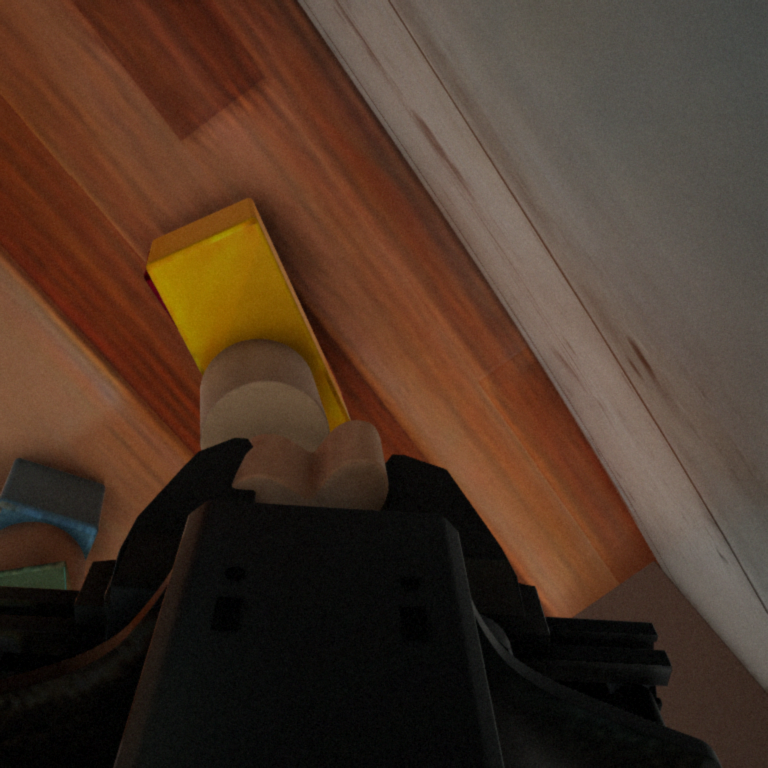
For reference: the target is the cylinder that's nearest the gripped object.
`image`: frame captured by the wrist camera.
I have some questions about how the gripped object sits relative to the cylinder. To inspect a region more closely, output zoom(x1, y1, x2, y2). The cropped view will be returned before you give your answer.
zoom(160, 330, 500, 670)
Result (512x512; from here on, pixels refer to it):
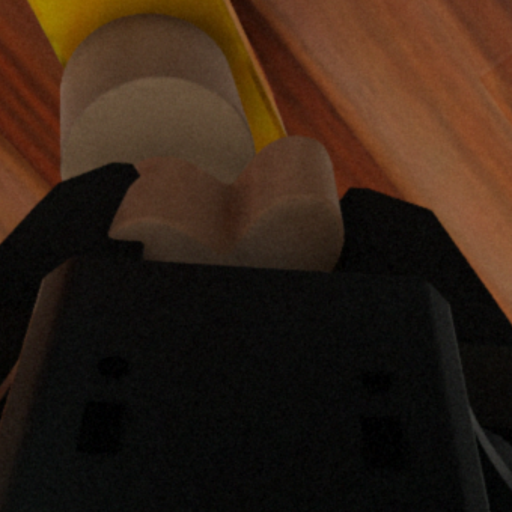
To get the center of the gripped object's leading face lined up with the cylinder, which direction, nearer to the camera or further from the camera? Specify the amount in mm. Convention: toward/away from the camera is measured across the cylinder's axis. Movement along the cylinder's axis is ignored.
further, 1.3 mm
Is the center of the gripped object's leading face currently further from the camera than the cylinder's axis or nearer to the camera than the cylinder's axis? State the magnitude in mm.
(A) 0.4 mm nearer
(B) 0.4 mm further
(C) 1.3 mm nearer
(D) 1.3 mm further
C
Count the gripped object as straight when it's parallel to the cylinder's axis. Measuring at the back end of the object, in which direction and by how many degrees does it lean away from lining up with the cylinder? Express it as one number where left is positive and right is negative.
+6°
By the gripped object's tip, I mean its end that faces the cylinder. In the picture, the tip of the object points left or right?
right
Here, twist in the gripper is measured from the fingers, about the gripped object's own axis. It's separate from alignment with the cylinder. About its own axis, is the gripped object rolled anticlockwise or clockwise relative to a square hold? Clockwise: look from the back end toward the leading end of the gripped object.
anticlockwise
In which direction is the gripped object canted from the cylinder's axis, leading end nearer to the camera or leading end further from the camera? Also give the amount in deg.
further, 10°
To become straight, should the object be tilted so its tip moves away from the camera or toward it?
It should be tilted so its tip moves toward the camera.
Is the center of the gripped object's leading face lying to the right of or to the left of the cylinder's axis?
right
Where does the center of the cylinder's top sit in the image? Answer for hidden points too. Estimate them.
(159, 167)
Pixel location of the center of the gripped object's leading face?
(241, 244)
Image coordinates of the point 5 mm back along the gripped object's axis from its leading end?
(241, 258)
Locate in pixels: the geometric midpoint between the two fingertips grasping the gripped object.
(242, 255)
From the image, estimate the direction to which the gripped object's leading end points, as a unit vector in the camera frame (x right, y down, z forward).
[-0.05, -0.21, 0.98]
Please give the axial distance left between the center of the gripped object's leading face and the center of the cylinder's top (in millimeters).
30.6 mm
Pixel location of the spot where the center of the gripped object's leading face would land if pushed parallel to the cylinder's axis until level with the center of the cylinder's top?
(215, 147)
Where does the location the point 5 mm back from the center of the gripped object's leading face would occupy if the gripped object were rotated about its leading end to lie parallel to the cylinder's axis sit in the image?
(246, 263)
